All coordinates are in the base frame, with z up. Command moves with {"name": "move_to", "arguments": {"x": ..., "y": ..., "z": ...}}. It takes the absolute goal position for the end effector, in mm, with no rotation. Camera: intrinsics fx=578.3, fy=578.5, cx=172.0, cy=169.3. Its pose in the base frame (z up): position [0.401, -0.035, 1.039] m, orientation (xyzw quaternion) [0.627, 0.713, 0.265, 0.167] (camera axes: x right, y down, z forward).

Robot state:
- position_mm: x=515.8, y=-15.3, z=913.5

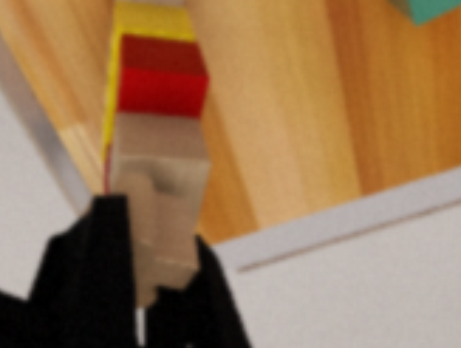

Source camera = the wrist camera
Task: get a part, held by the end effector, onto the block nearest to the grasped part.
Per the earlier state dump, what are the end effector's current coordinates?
x=515.8, y=-15.3, z=913.5
